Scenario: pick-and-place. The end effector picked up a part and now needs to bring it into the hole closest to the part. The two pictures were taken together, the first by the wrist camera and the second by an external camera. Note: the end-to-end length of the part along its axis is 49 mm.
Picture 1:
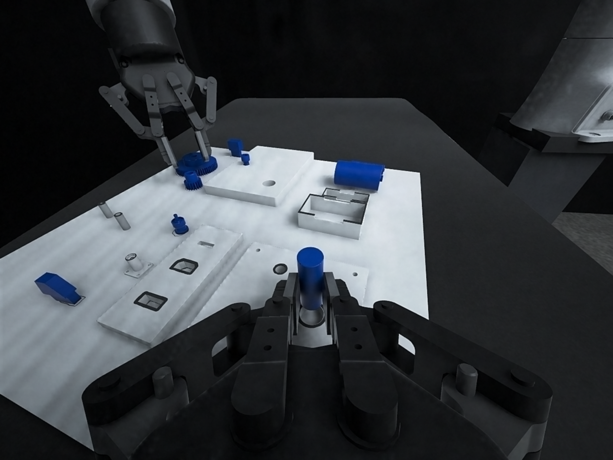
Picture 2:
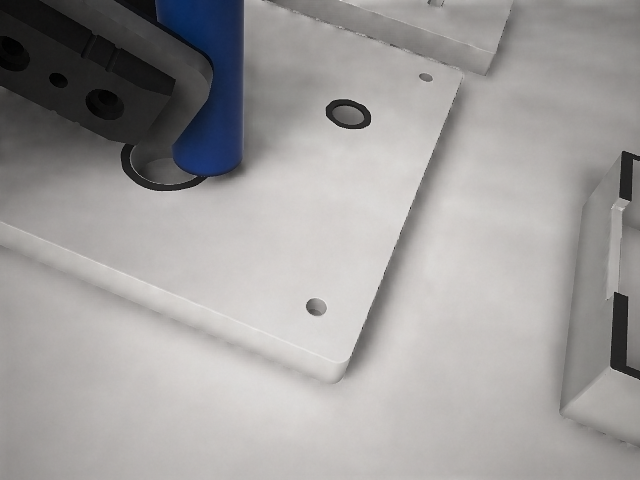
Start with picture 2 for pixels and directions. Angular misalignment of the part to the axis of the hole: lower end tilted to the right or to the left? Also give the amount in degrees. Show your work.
Lower end at (208, 154)
30 mm back along its center line: (202, 35)
If it were straight, that would be at (211, 38)
The difference has a component of 9.0 px to the left
At about 5.32 px/mm, that's 9.0 / 5.32 = 1.7 mm
Its rear end leans asin(1.7 / 30) = 3° that way, so its lower end points to the right
Answer: right, 3 deg

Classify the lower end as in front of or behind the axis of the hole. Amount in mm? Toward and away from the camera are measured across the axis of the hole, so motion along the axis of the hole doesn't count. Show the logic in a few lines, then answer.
Picture 2: lower end at (208, 154), hole at (169, 157)
Picture 1: lower end at (311, 300), hole at (311, 313)
Let g be the gap along the axis, d the offset away from picture 2's camera, and s the offset to the right in picture 2
s ≈ 8.8 mm
In picture 2 it looks 0.6 mm out along the axis: 0.73 g + 0.68 d - 0.03 s = 0.6
In picture 1 it looks -0.2 mm across the axis (right is positive): -0.98 d - 0.19 s = -0.2
Solving: g = 2.6 mm, d = -1.5 mm
Answer: in front, 1.5 mm

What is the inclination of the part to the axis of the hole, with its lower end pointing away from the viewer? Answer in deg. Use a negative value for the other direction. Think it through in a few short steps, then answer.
If it were straight, the part would be seen about 47° from end-on
It's seen about 49° from end-on
Its rear end leans 49 - 47 = 2° away from the viewer, so its lower end points toward the viewer
Answer: -2

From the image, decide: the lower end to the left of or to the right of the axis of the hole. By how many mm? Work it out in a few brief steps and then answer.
Lower end at (208, 154), hole at (169, 157)
Gap along the axis ≈ 2.6 mm
Pushed straight in, it lands at (208, 162)
Its miss has a component of 38.9 px to the right
Scale that way ≈ 4.42 px/mm
Offset = 38.9 / 4.42 = 8.8 mm
Answer: right, 8.8 mm
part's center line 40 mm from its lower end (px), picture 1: (310, 266)
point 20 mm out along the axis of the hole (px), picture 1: (311, 296)
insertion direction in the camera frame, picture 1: [0.01, 0.78, 0.63]
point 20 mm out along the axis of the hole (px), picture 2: (166, 85)
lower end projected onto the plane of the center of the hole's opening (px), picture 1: (311, 302)

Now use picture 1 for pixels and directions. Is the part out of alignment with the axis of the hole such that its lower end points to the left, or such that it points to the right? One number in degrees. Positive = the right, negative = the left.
+1
